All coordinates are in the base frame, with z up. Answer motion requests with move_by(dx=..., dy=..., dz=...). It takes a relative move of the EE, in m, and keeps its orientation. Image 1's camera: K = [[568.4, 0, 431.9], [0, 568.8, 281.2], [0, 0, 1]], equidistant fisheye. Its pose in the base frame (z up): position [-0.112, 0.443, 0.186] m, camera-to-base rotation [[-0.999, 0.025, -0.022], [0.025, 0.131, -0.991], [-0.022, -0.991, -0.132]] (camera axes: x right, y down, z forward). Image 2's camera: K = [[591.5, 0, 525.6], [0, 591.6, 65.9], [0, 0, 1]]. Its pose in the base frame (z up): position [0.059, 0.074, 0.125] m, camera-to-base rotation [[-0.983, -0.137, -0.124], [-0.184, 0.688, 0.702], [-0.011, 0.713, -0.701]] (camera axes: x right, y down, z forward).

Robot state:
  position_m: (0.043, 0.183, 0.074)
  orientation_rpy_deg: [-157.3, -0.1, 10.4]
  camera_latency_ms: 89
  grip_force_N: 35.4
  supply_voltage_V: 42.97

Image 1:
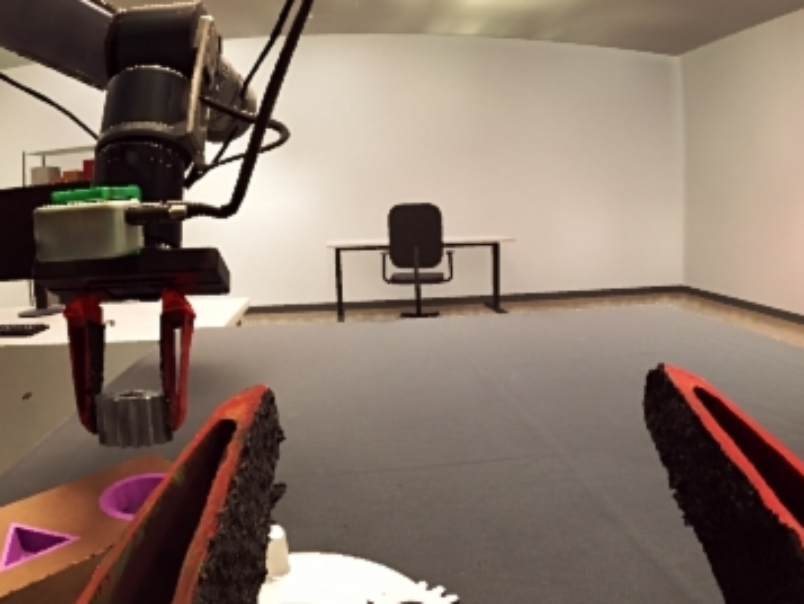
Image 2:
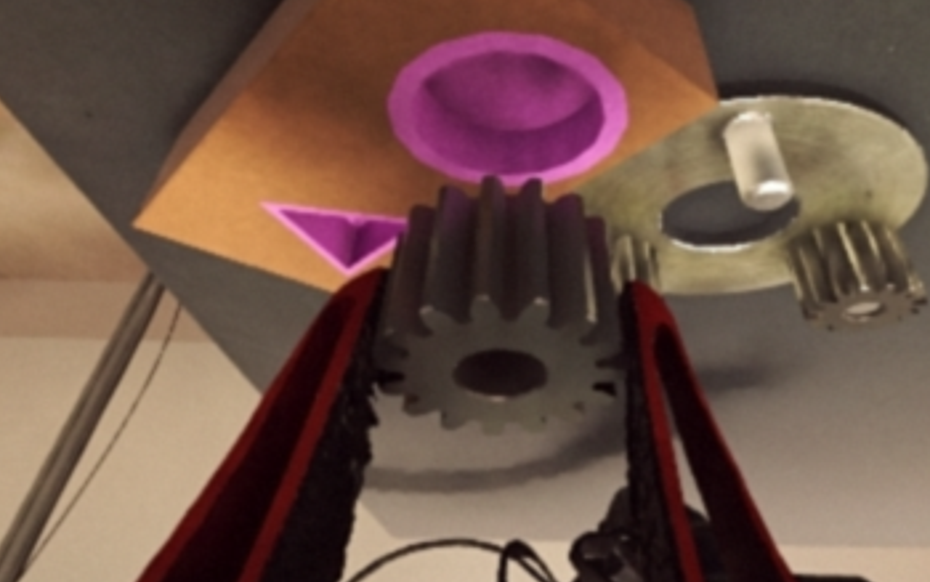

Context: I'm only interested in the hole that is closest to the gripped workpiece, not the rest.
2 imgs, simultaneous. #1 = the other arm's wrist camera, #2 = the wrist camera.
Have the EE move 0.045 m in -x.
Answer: move_by(dx=-0.045, dy=0.000, dz=0.000)
